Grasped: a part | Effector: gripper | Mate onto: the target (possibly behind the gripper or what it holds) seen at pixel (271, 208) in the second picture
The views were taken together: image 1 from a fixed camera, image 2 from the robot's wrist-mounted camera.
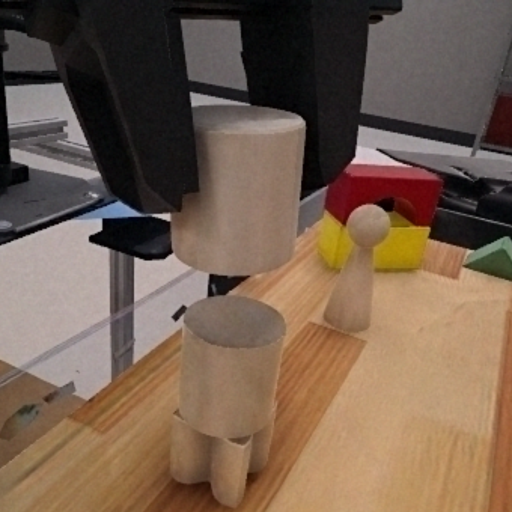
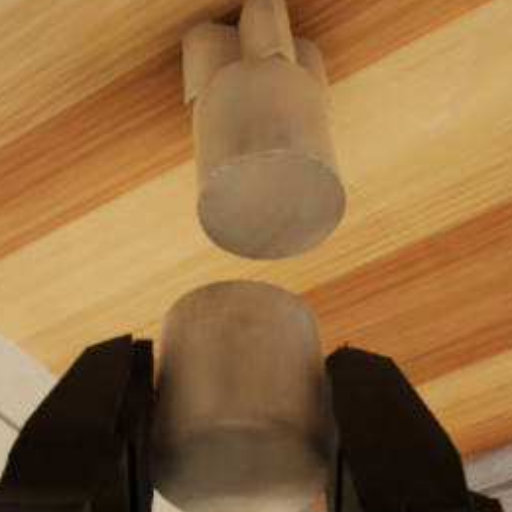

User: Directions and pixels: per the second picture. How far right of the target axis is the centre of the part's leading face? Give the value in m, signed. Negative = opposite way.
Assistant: -0.0080

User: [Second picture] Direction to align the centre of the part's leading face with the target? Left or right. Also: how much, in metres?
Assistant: 0.0080 m right

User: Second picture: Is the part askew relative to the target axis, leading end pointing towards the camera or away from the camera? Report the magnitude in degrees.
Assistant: 2° away

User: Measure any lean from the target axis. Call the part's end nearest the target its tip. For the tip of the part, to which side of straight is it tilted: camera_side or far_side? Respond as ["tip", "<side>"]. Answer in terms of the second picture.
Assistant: ["tip", "far_side"]

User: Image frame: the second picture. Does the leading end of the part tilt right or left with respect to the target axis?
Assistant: Right

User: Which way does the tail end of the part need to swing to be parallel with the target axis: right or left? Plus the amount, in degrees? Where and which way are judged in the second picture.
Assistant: 4° right

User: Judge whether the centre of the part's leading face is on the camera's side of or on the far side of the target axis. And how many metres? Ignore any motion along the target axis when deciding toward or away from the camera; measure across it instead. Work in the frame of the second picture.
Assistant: 0.0064 m to the far side

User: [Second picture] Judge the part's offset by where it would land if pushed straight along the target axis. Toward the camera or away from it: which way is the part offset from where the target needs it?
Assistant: Away
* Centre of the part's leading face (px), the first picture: (233,250)
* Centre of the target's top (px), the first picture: (235,319)
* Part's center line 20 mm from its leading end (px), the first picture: (235,166)
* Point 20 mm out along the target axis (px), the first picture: (243,253)
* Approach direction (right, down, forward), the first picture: [-0.12, 0.87, 0.47]
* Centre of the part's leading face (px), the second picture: (240,332)
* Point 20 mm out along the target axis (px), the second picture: (281,285)
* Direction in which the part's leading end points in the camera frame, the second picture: [0.06, -0.68, 0.73]
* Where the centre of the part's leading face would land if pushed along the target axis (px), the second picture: (232,236)
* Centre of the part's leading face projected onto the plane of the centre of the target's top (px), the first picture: (224,338)
